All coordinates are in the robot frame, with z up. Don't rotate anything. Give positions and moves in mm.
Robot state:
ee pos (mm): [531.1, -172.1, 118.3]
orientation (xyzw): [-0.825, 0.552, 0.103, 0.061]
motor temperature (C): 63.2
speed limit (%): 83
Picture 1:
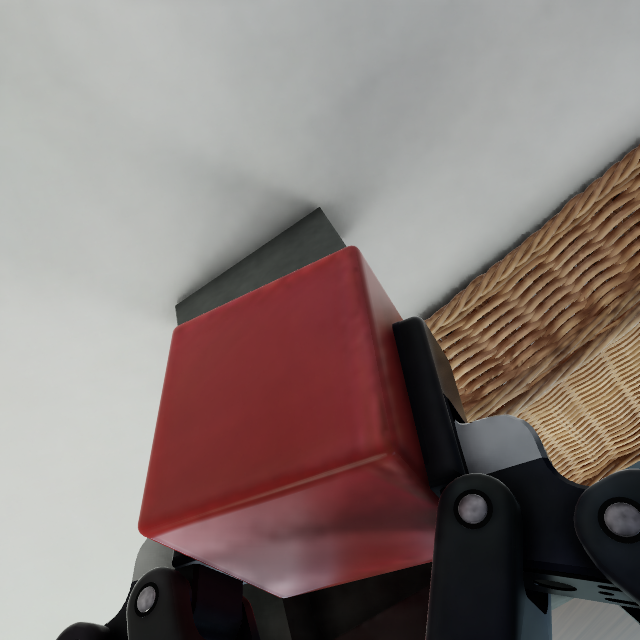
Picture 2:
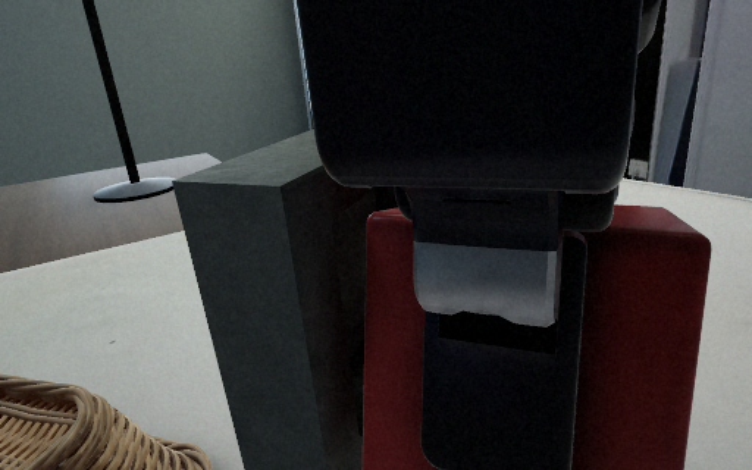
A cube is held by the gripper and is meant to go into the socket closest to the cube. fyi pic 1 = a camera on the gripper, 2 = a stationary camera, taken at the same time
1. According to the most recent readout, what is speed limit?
83%
